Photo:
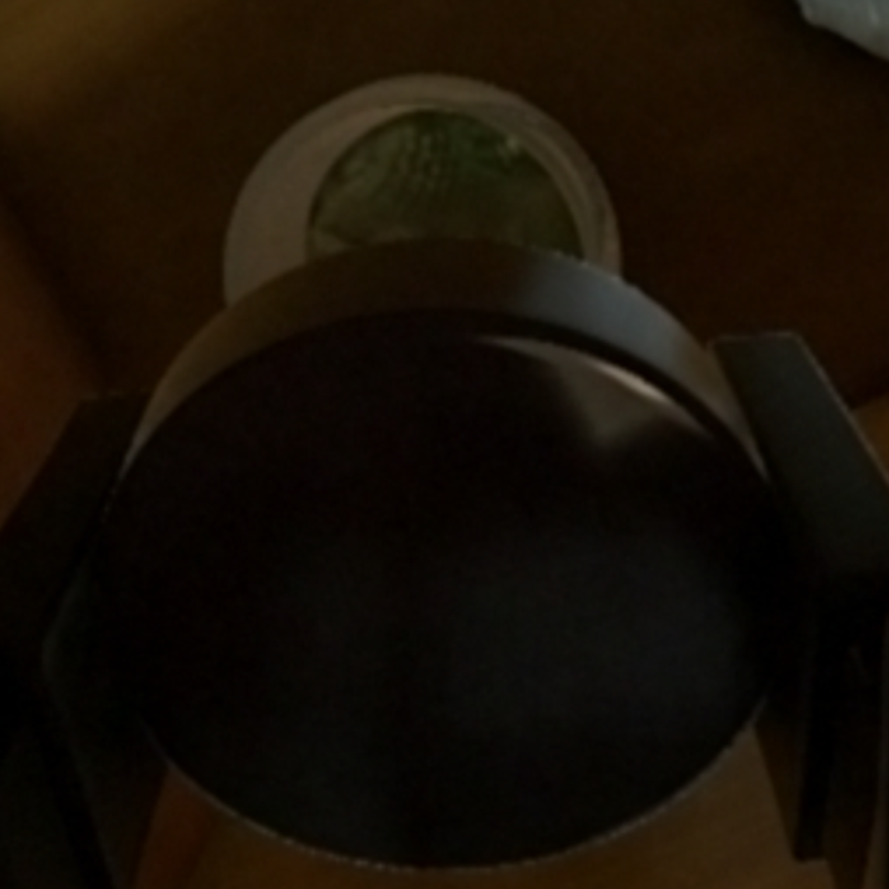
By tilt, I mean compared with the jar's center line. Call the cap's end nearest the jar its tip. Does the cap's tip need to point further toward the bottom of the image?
Yes

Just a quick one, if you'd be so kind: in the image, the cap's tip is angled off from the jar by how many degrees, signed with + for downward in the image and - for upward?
-15.9°

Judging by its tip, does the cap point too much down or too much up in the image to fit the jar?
up

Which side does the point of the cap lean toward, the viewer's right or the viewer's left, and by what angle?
The viewer's left, 5.1°

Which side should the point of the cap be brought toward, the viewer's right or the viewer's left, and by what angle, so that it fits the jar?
The viewer's right, 5.1°

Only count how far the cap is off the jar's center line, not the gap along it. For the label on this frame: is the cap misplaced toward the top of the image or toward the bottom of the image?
Bottom

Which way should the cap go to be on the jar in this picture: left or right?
left

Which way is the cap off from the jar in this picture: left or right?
right

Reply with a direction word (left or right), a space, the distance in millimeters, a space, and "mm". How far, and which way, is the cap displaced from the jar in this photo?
right 7.0 mm
